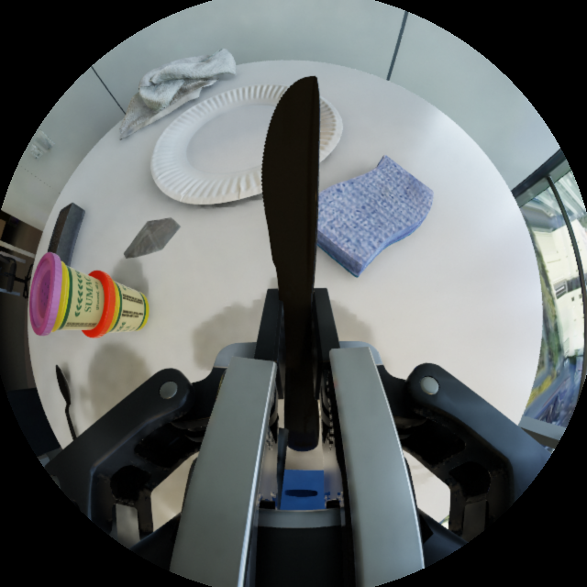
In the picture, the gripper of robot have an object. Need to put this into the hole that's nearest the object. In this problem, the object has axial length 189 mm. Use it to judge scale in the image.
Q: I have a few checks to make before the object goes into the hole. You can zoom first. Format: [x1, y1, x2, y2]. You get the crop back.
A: [190, 370, 380, 560]
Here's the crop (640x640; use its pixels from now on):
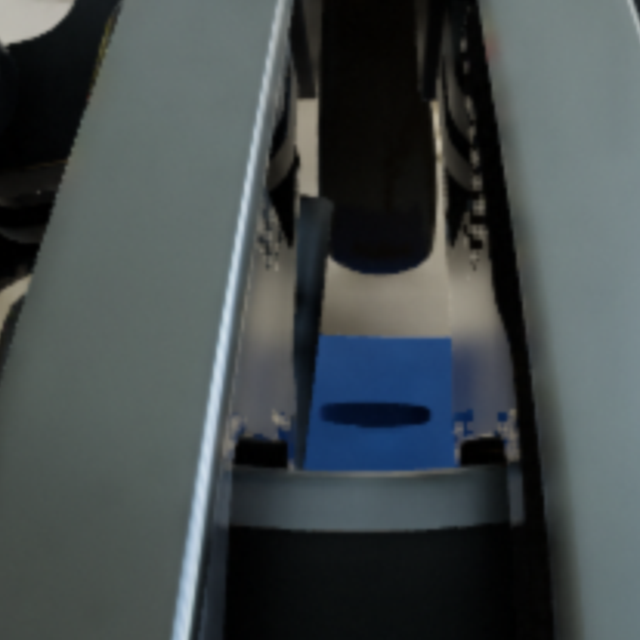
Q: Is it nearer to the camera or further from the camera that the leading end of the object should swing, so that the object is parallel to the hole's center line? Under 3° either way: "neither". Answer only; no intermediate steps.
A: neither
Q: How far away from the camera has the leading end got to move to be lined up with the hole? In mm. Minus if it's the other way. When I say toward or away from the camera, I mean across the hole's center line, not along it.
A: -21.4
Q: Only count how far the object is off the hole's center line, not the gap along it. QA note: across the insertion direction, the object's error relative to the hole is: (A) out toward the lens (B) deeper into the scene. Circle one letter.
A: B
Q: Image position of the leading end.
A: (378, 271)
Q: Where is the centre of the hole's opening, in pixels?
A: (374, 414)
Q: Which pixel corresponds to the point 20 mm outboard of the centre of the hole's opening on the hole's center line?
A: (375, 381)
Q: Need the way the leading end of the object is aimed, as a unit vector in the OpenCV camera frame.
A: [0.03, 0.96, 0.29]
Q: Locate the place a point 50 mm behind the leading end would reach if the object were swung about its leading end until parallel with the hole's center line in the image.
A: (382, 96)
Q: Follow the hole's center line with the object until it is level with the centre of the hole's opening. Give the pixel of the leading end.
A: (376, 329)
